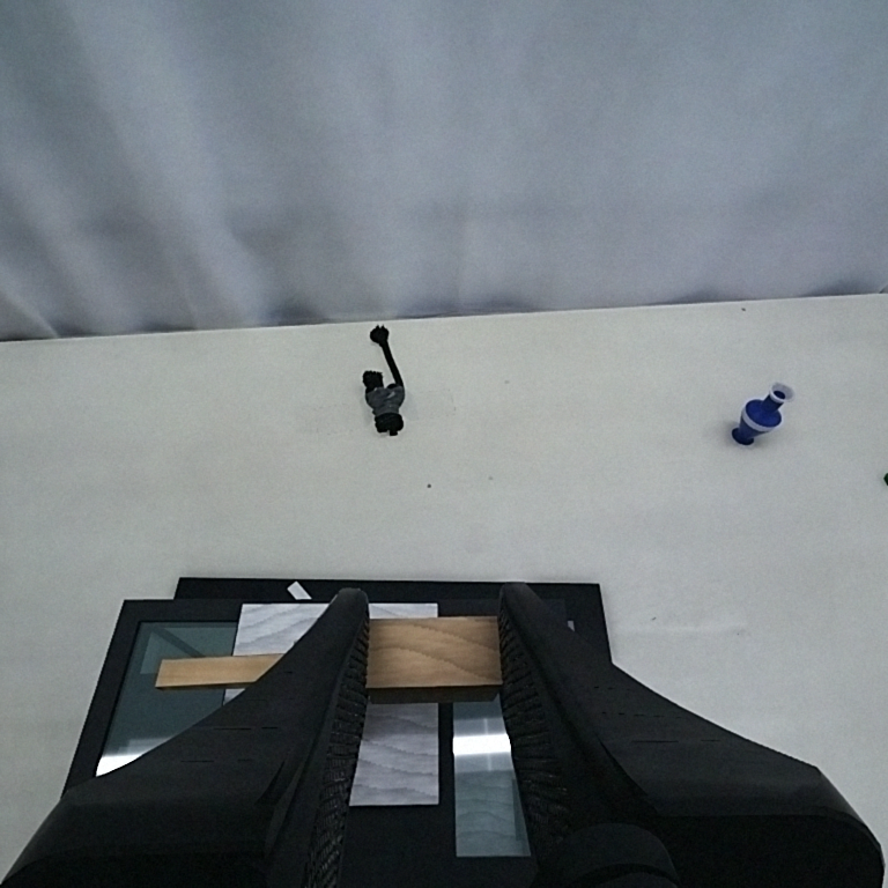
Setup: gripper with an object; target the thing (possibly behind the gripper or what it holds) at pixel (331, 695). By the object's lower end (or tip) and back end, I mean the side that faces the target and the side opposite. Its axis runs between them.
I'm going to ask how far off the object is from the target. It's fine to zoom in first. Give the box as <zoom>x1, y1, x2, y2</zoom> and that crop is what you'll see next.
<zoom>90, 408, 570, 888</zoom>
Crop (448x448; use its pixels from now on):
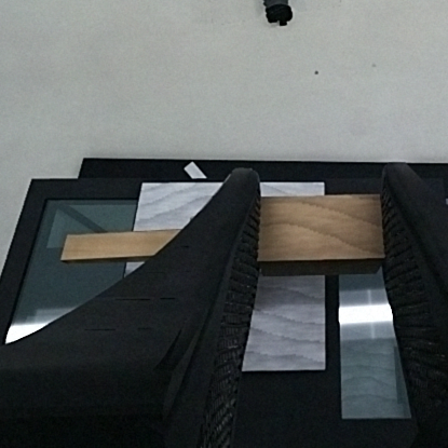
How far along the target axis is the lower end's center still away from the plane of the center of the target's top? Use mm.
Unclear when looking along the axis: about 28 to 46 mm. A look from the side would help.
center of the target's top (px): [225, 268]
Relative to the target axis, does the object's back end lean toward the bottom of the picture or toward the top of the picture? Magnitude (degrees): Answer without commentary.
2 degrees up
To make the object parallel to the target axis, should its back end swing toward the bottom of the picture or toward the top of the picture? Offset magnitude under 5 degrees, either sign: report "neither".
neither
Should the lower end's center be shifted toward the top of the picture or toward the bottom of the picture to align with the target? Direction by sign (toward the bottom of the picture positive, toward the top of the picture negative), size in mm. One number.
0.0
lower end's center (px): [224, 247]
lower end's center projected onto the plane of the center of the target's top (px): [238, 268]
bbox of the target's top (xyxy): [103, 181, 326, 375]
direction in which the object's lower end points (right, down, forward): [-0.03, 0.58, 0.82]
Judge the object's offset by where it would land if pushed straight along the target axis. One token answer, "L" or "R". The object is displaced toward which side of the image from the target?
R
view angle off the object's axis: 15 degrees
